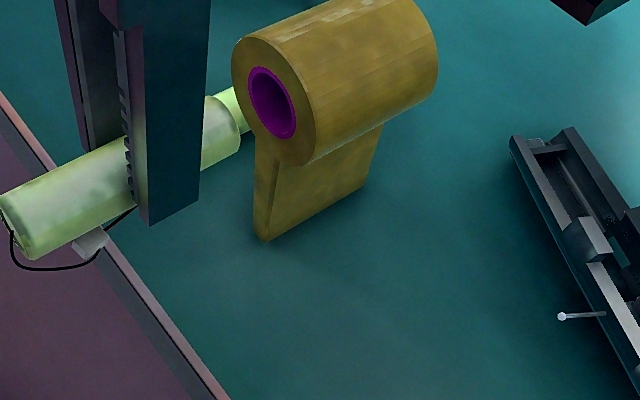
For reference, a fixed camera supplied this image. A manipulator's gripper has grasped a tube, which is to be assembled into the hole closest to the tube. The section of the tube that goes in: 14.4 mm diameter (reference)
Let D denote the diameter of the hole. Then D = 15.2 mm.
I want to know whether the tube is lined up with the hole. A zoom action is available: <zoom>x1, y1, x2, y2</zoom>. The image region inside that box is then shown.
<zoom>0, 0, 370, 370</zoom>
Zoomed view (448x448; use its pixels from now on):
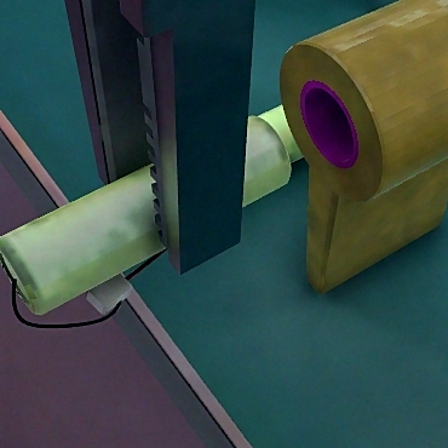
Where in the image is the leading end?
(272, 148)
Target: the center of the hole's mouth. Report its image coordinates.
(328, 125)
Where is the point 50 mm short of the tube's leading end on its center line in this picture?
(24, 274)
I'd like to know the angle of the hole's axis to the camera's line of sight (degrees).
62°
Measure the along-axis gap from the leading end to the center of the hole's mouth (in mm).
10 mm
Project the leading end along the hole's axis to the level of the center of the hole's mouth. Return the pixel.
(316, 127)
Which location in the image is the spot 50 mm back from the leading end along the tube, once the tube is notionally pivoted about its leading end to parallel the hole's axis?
(21, 268)
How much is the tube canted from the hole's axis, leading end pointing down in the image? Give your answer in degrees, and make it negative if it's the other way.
-1
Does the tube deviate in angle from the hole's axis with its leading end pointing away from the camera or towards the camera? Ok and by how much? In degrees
Towards, 1°
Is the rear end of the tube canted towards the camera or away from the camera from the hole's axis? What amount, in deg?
Away, 1°
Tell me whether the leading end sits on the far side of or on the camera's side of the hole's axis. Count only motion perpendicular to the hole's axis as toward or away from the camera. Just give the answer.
Far side
